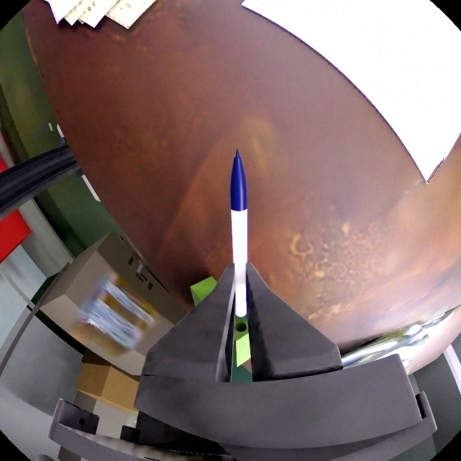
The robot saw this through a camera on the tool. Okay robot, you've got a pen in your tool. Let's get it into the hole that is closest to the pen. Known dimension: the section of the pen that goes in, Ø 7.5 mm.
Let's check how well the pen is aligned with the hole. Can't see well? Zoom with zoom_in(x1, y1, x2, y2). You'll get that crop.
zoom_in(200, 250, 300, 350)
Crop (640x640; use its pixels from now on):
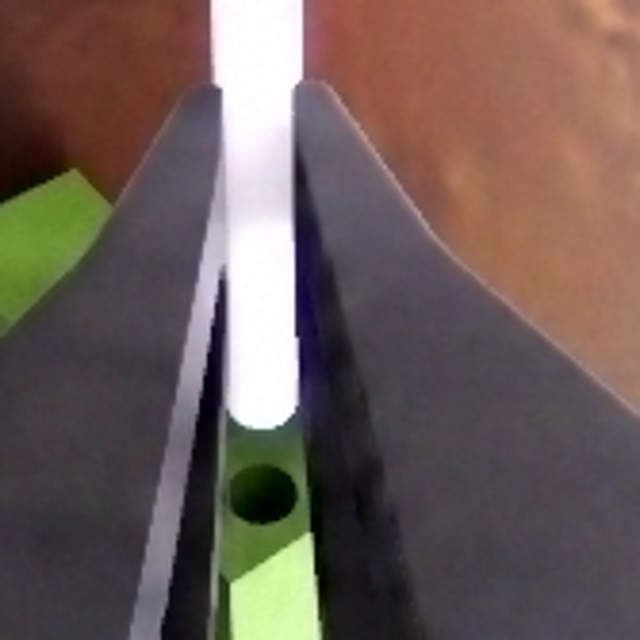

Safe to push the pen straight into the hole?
No. Shift the pen 3 mm nearer to the camera. Then guide it straight in.
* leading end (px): (261, 401)
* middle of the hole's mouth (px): (261, 494)
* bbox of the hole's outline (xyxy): [225, 464, 298, 524]
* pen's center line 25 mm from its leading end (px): (259, 248)
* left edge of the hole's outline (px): (225, 494)
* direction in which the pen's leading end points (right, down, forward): [0.04, 0.86, 0.51]
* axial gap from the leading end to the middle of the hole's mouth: 15 mm
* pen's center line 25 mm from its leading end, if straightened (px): (259, 252)
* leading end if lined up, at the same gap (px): (261, 423)
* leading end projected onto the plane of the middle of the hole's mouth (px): (262, 472)
